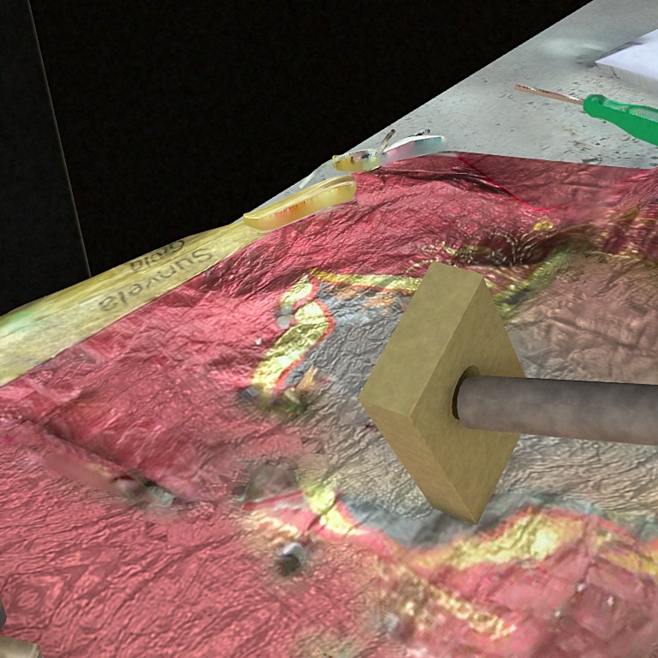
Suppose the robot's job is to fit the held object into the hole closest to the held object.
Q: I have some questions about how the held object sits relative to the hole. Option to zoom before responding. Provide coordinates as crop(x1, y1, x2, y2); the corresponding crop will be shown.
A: crop(358, 250, 658, 550)
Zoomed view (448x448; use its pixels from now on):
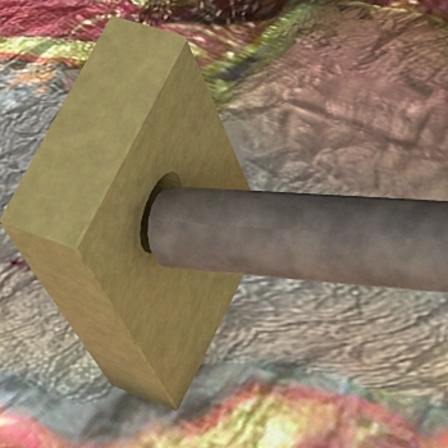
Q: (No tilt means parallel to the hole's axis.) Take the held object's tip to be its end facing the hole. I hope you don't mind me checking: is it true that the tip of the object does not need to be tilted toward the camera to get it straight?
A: No
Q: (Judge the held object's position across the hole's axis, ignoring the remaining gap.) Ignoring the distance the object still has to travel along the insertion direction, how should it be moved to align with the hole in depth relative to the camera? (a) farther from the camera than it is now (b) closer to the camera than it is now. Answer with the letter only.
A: a
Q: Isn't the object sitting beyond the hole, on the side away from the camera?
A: No
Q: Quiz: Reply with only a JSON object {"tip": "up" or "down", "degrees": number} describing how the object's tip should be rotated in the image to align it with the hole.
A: {"tip": "up", "degrees": 12}
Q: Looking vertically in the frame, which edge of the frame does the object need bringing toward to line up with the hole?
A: The top edge
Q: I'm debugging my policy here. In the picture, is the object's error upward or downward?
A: Downward
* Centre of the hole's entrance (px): (161, 212)
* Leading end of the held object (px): (170, 227)
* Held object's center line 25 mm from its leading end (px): (250, 232)
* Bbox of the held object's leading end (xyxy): [147, 186, 193, 267]
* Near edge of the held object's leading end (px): (148, 221)
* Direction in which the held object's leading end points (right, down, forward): [-0.76, -0.02, 0.65]
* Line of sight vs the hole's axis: 67°
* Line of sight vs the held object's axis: 57°
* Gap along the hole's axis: 5.9 mm
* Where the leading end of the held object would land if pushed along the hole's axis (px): (152, 220)
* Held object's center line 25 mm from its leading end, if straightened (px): (253, 255)
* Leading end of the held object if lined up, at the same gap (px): (180, 218)
